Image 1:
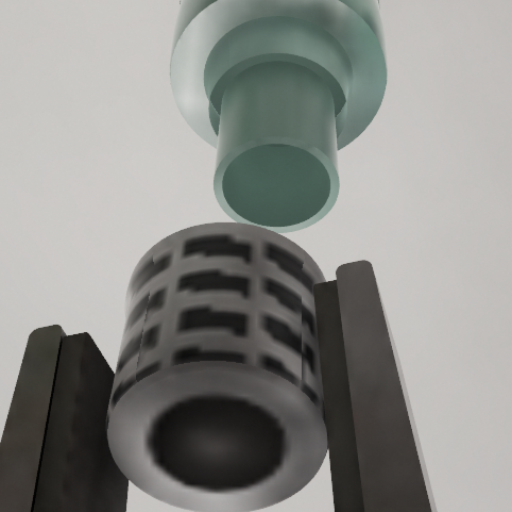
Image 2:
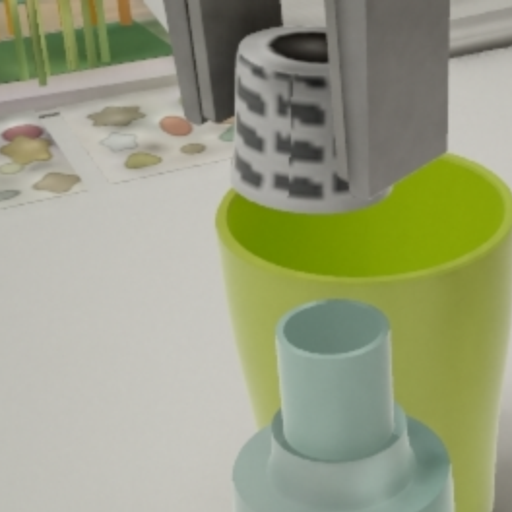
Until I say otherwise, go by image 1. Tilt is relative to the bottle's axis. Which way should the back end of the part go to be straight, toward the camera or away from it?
Away from the camera, by 6.2°.
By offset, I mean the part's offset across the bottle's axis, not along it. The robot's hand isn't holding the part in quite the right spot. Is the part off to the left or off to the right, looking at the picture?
It's off to the left.
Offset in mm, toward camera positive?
0.9 mm
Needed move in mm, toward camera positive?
-0.9 mm
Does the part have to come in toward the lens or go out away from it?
out
